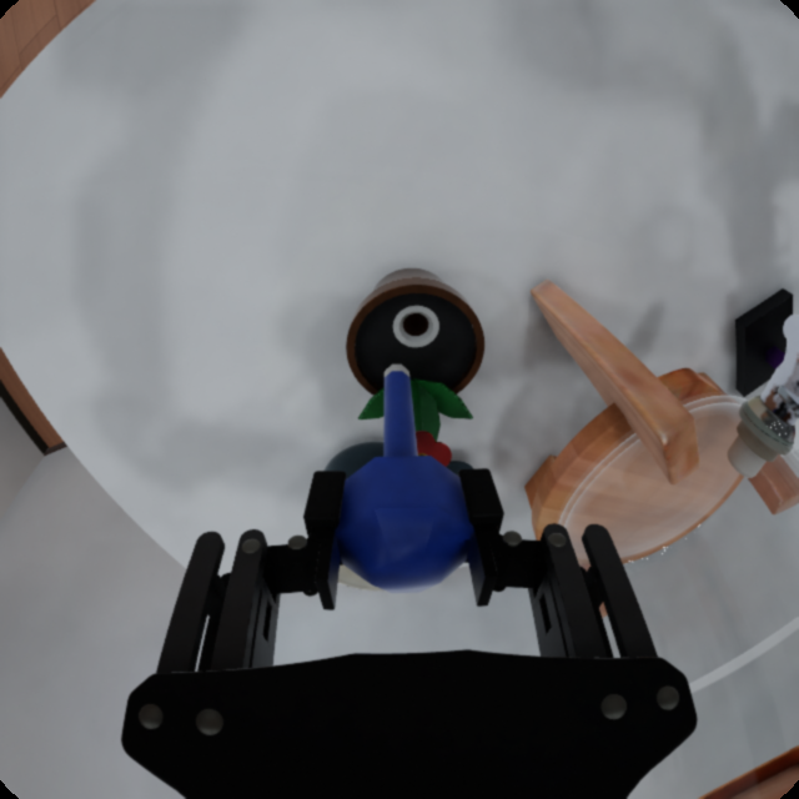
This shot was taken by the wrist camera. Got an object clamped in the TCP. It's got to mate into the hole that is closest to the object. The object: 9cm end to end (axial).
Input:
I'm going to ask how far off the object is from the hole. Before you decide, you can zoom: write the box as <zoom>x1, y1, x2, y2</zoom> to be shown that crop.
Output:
<zoom>320, 320, 470, 470</zoom>
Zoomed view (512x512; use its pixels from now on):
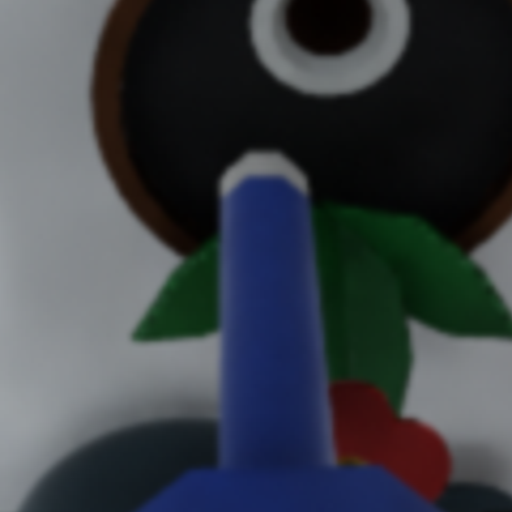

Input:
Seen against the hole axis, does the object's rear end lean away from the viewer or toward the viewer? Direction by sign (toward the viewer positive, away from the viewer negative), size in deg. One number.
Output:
+1

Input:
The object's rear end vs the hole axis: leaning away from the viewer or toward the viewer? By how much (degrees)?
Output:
1° toward

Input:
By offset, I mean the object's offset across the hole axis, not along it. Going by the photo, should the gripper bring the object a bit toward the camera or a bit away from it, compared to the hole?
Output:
A bit toward the camera, 4.4 mm.

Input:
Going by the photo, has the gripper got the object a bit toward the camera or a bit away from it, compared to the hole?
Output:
A bit away from the camera, 4.4 mm.

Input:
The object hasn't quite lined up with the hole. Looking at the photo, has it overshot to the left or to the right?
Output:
It has overshot to the left.

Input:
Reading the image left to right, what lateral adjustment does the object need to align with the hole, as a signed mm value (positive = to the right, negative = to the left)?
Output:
+9.9 mm

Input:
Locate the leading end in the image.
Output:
x=263, y=182

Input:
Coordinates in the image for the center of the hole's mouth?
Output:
x=330, y=25

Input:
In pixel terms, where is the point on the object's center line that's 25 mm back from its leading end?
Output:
x=269, y=307

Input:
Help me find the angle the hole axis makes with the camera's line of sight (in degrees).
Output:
25

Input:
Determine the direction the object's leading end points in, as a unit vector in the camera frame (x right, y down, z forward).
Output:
[-0.03, -0.57, 0.82]

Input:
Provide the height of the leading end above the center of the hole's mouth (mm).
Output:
33.3

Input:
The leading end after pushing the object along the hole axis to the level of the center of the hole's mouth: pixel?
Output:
x=261, y=58

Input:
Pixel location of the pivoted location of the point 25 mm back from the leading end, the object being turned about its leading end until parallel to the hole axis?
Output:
x=265, y=310

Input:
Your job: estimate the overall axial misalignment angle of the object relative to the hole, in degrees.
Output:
1
